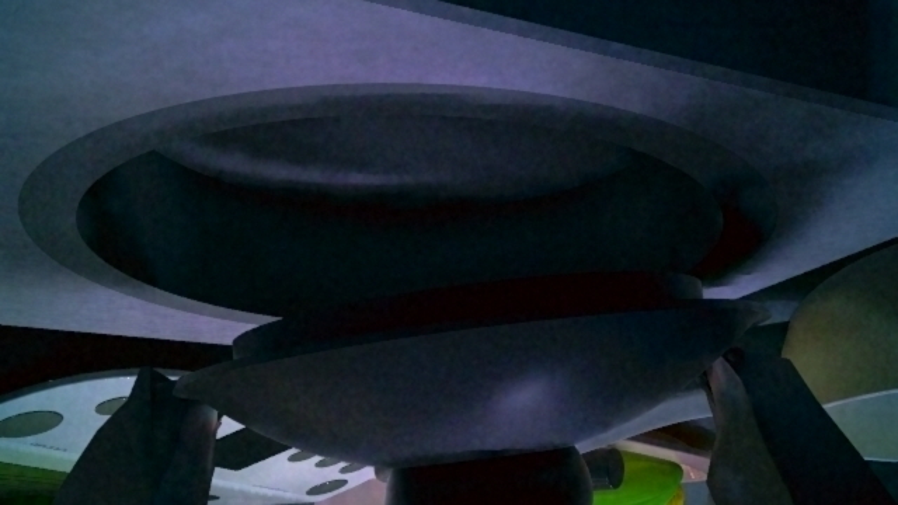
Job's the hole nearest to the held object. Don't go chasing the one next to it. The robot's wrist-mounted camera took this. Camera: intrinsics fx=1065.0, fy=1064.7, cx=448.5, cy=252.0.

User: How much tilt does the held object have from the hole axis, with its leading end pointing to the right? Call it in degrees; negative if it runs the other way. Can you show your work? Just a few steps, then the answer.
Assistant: Leading end at (466, 319)
10 mm back along its center line: (479, 417)
If it were straight, that would be at (468, 416)
The difference has a component of 12.1 px to the right
At about 10.02 px/mm, that's 12.1 / 10.02 = 1.2 mm
Its tail end leans asin(1.2 / 10) = 7° that way, so its leading end points to the left
Answer: -7

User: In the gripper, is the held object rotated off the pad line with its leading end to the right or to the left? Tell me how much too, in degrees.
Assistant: Left, 5 degrees

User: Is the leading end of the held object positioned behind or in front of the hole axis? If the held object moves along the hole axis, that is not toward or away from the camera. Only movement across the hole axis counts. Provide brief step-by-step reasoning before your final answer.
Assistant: Leading end at (466, 319), hole at (403, 249)
Gap along the axis ≈ 6.2 mm
Pushed straight in, it lands at (466, 260)
Its miss has a component of 11.5 px away from the viewer
Scale that way ≈ 3.03 px/mm
Offset = 11.5 / 3.03 = 3.8 mm
Answer: Behind

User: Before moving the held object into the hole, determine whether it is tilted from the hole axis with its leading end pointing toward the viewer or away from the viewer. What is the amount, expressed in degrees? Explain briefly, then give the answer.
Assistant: If it were straight, the held object would be seen about 75° from end-on
It's seen about 83° from end-on
Its tail end leans 83 - 75 = 8° away from the viewer, so its leading end points toward the viewer
Answer: Toward, 8 degrees

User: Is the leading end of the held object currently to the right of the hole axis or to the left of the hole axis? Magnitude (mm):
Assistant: Right, 6.4 mm

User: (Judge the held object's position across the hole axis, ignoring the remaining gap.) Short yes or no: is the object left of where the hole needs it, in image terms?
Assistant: No

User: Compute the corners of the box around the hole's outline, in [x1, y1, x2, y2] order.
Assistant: [76, 115, 721, 325]

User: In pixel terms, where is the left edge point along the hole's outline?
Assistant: (91, 250)

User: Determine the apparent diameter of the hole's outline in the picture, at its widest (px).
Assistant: 645 px

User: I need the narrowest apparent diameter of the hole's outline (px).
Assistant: 211 px

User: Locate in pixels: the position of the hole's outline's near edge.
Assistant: (390, 114)

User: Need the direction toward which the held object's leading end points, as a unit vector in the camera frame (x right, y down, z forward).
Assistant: [-0.13, -0.98, 0.18]

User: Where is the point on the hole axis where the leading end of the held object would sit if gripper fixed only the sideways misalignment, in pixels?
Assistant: (403, 309)
